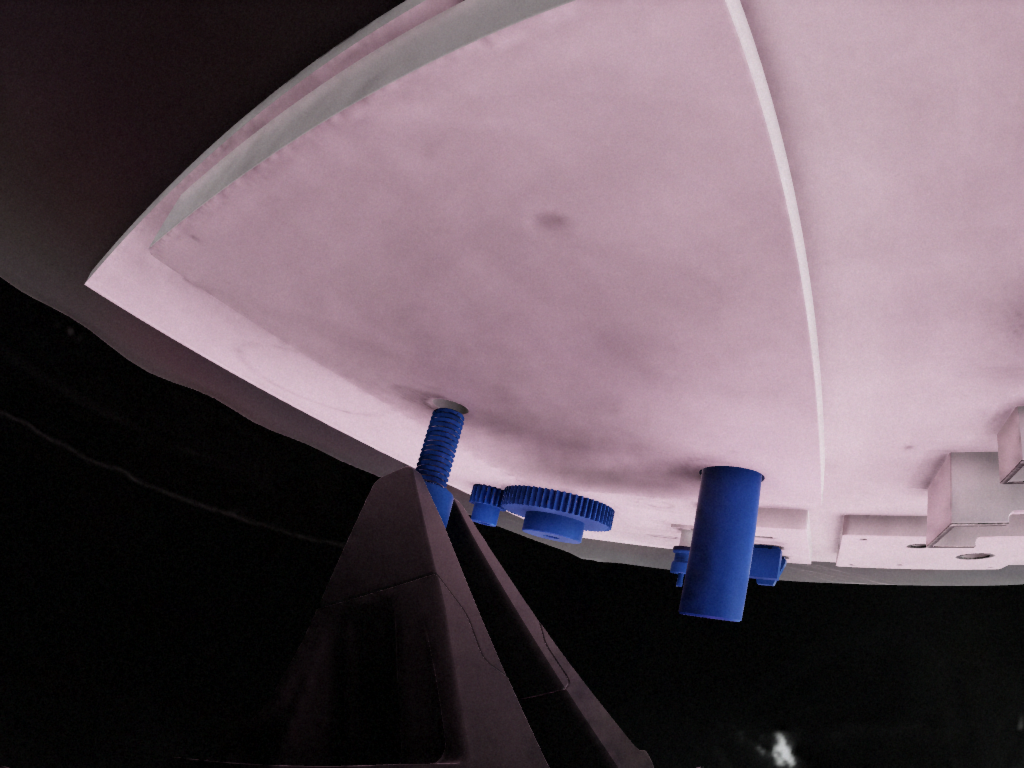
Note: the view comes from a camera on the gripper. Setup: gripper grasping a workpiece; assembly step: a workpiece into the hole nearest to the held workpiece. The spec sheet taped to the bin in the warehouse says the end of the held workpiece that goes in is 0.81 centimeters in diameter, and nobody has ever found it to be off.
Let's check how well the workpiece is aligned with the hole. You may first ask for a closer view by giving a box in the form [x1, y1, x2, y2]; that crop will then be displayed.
[370, 360, 510, 500]
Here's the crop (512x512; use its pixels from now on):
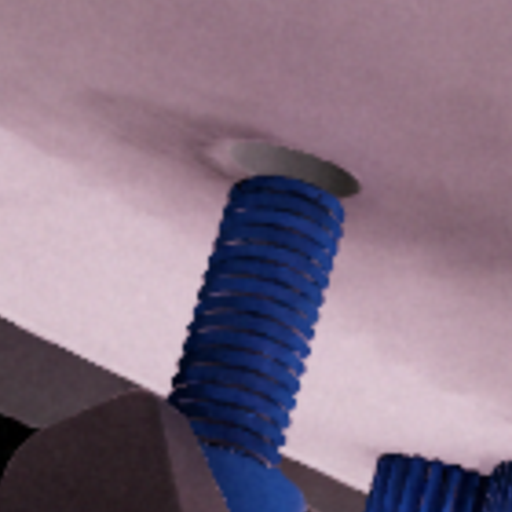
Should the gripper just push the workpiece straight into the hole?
No. Swing the workpiece's tail end 11 deg farther from the camera, pivoting on its leading end. Move the workpiece 3 mm closer to the camera. Then slide it straight in.
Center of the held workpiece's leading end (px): x=288, y=204
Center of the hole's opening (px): x=293, y=172
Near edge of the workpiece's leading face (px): x=296, y=177
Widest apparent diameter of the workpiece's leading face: 120 px
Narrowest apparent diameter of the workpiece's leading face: 54 px
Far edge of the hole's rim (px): x=288, y=190
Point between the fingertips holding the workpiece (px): x=199, y=475
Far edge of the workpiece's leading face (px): x=280, y=230
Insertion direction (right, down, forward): [0.24, -0.90, 0.36]
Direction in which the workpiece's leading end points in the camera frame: [0.19, -0.83, 0.53]
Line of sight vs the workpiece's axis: 63 deg
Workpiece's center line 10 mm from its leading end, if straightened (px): x=247, y=343
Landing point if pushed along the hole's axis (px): x=294, y=183
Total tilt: 11 deg
